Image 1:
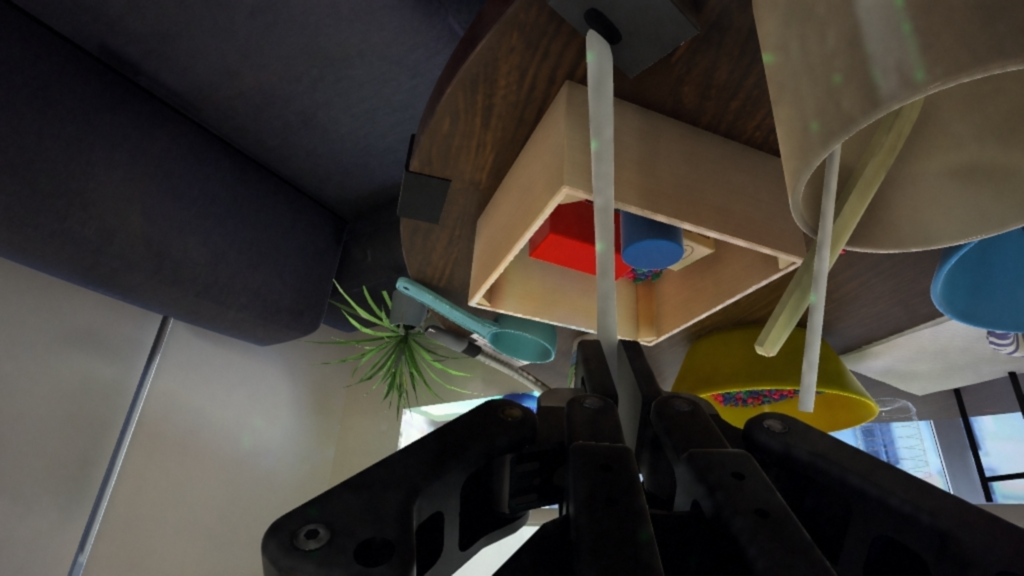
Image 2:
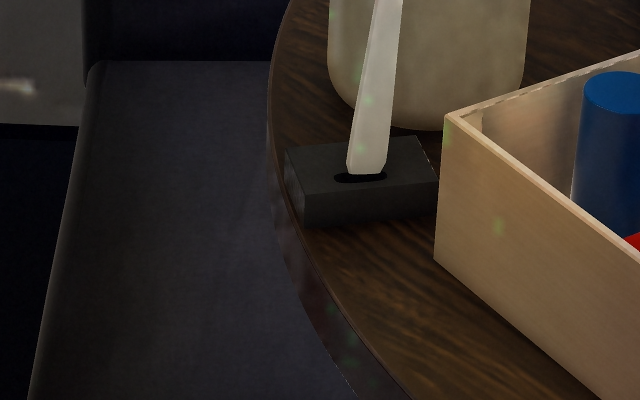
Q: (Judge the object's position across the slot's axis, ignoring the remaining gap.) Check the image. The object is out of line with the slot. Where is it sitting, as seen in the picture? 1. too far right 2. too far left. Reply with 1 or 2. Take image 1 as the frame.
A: 2

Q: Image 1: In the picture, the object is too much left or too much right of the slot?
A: Too much left

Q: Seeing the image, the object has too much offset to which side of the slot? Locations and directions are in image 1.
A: The left

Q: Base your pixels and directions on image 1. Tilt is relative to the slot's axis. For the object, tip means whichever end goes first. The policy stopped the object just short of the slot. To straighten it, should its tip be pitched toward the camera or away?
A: Its tip should be pitched away from the camera.

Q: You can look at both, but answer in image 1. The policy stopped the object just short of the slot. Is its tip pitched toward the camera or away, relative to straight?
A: Its tip is pitched toward the camera.

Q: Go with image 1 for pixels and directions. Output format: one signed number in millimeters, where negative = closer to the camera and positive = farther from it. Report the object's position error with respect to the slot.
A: 2.2

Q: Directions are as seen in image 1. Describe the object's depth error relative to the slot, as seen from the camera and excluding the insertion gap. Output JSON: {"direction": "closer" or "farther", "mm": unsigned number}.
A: {"direction": "farther", "mm": 2.2}
